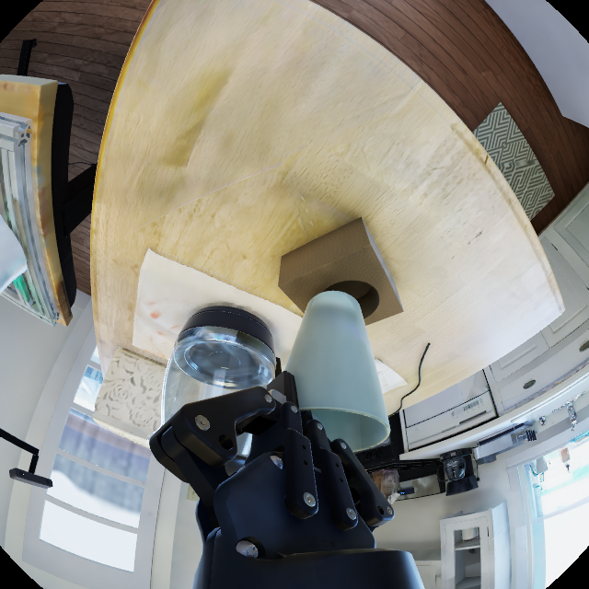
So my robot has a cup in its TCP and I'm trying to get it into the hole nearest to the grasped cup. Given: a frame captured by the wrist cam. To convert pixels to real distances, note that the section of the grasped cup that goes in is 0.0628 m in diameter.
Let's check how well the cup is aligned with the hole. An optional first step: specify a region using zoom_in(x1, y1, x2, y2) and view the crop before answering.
zoom_in(200, 220, 480, 500)
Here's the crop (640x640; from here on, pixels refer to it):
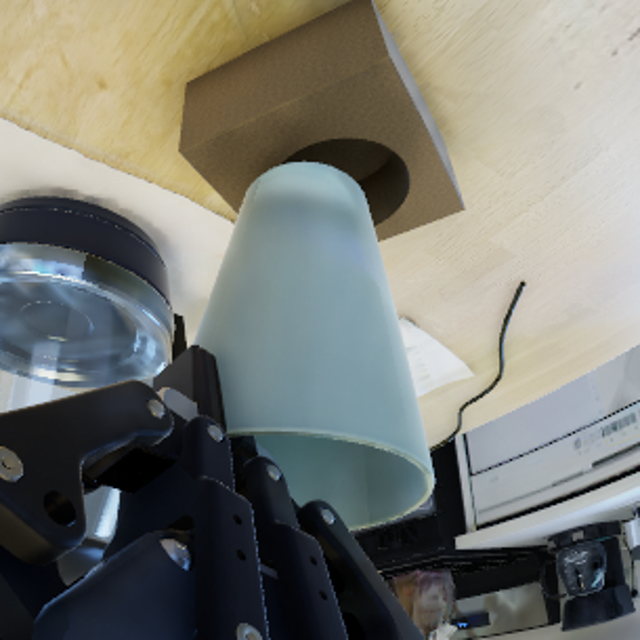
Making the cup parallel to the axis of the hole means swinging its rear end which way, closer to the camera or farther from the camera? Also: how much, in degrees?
7 degrees farther
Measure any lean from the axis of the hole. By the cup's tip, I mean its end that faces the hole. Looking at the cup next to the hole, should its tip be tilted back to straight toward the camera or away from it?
Its tip should be tilted back toward the camera.
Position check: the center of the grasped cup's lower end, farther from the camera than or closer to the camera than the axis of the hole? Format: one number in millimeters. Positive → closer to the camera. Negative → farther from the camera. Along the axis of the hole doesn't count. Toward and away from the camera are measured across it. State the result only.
11.1
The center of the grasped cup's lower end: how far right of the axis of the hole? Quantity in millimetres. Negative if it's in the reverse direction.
-16.6
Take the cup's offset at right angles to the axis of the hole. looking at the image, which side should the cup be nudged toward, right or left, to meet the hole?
right
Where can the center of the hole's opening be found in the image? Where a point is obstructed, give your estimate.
(339, 191)
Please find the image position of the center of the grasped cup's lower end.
(305, 209)
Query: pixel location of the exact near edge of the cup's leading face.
(298, 160)
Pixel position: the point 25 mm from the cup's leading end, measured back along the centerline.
(303, 251)
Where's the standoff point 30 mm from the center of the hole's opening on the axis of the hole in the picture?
(346, 242)
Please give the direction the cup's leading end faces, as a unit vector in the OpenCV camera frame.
[0.13, -0.63, 0.77]
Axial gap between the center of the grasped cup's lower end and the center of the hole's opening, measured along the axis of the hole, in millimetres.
18.4 mm
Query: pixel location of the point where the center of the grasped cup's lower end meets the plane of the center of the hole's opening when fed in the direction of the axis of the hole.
(302, 179)
